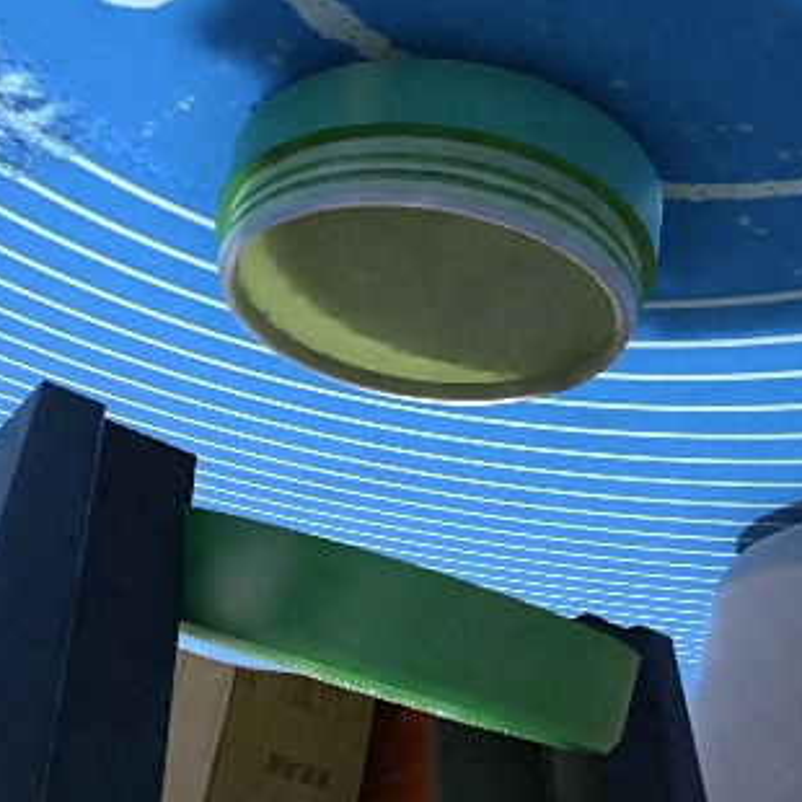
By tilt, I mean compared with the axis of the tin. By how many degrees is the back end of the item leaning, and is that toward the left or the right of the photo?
6°, toward the left.

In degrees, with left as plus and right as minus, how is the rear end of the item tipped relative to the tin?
+6°

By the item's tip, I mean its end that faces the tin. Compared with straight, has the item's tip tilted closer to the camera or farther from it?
Closer to the camera.

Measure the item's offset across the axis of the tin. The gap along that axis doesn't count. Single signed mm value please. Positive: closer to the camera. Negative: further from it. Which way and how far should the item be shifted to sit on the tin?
-5

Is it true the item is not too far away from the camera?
Yes
